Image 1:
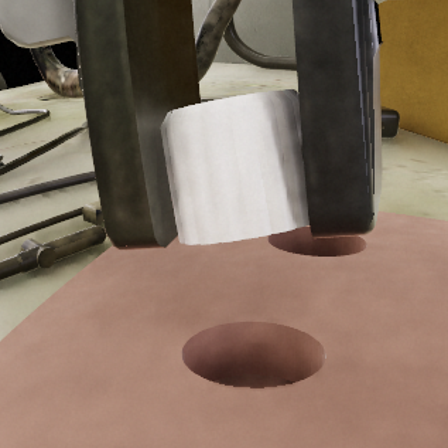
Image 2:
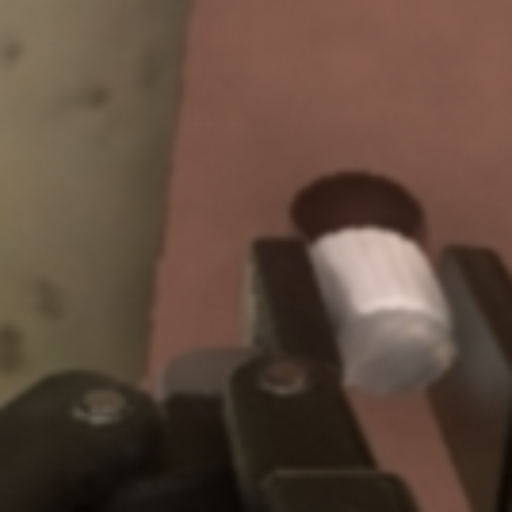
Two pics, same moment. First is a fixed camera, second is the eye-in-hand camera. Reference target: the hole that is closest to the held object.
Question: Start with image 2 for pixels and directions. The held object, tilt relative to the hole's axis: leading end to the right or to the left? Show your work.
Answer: Leading end at [360, 280]
10 mm back along its center line: [378, 323]
If it were straight, that would be at [362, 314]
The difference has a component of 15.1 px to the right
At about 8.12 px/mm, that's 15.1 / 8.12 = 1.9 mm
Its back end leans asin(1.9 / 10) = 11° that way, so its leading end points to the left
Answer: left
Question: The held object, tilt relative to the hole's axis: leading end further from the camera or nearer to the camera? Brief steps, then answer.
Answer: Leading end at [360, 280]
10 mm back along its center line: [378, 323]
If it were straight, that would be at [362, 314]
The difference has a component of 10.4 px further from the camera
At about 7.29 px/mm, that's 10.4 / 7.29 = 1.4 mm
Its back end leans asin(1.4 / 10) = 8° that way, so its leading end points nearer to the camera
Answer: nearer
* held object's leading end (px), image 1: [252, 225]
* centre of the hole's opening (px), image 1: [253, 351]
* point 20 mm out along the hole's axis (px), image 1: [252, 213]
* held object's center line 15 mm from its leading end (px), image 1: [233, 107]
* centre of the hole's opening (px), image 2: [356, 228]
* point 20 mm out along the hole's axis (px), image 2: [360, 288]
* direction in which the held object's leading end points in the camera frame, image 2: [-0.07, -0.41, 0.91]
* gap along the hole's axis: 18.4 mm
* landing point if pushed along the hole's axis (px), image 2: [356, 226]
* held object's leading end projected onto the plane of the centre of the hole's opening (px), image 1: [253, 352]
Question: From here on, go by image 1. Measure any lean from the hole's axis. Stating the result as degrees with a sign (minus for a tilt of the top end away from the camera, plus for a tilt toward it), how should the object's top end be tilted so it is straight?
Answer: +9°
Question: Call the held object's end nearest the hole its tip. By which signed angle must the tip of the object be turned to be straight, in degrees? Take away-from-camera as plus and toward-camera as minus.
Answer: +9°
